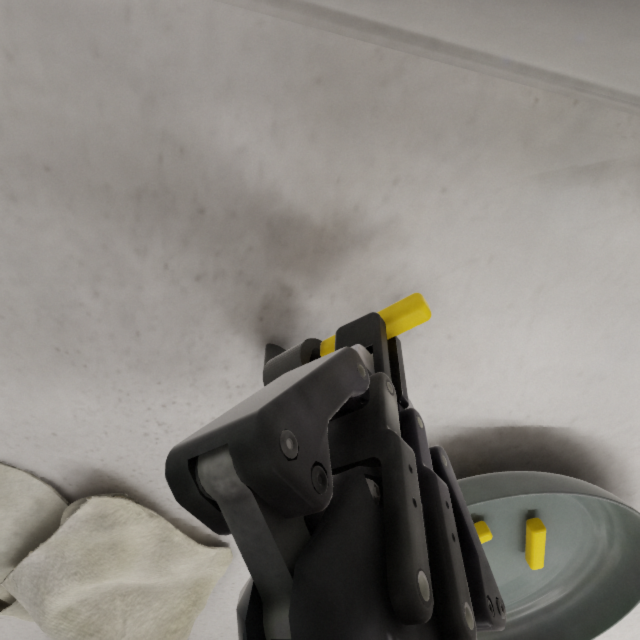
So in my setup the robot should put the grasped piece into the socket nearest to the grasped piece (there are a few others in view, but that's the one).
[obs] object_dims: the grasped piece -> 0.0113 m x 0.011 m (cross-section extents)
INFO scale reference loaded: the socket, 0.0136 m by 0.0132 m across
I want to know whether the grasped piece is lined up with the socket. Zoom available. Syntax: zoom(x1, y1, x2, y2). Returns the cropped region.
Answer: zoom(280, 300, 410, 430)
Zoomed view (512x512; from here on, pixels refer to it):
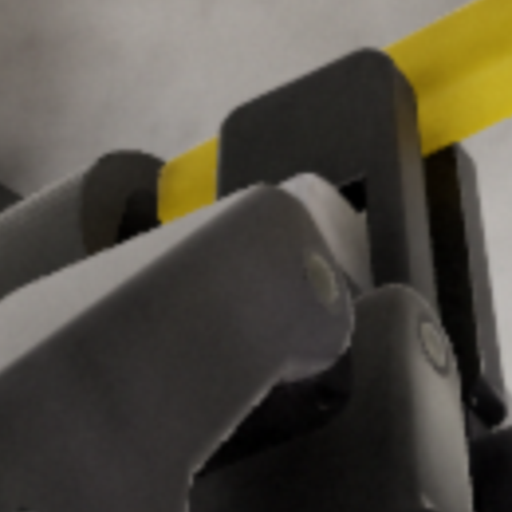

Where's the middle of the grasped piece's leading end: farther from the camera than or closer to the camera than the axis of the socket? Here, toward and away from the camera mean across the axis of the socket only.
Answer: Farther

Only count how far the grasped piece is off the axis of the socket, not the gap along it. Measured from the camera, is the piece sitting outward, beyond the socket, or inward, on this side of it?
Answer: Outward

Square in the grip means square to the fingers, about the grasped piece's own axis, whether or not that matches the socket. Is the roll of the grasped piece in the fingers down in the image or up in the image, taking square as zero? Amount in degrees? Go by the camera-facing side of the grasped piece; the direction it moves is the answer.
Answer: 3° up

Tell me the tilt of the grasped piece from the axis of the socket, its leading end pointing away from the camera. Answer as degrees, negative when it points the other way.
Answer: -14

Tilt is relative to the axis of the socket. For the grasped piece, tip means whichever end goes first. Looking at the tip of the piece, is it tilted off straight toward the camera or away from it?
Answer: Toward

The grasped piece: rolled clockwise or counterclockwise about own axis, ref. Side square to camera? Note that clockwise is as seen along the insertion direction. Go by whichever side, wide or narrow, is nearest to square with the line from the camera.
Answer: Counterclockwise
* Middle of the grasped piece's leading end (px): [174, 219]
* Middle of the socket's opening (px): [160, 250]
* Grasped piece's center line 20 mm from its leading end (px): [317, 146]
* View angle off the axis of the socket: 52°
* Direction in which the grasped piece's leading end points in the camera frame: [-0.82, 0.45, 0.36]
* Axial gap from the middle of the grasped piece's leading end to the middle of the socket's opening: 2 mm
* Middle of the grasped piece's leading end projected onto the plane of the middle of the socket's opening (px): [162, 225]
